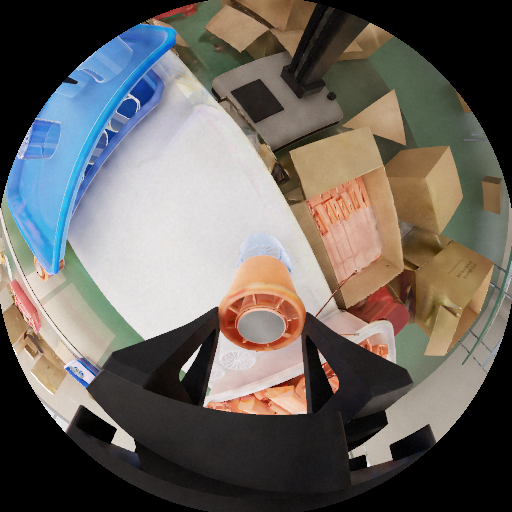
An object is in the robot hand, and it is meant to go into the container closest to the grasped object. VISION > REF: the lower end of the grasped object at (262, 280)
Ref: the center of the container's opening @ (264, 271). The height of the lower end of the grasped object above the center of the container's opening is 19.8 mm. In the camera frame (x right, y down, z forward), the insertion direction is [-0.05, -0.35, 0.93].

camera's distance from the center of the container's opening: 17.8 cm
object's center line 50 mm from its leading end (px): (261, 318)
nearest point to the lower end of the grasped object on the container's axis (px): (267, 280)
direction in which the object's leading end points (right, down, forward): [0.04, -0.38, 0.93]

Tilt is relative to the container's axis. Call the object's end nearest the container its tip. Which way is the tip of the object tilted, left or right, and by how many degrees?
Right, 6 degrees
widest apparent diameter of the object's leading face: 55 px
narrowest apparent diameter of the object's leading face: 48 px
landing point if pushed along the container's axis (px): (260, 271)

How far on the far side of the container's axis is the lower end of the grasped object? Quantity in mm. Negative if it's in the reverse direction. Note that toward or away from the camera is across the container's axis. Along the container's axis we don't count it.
-1
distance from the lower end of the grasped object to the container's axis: 4 mm
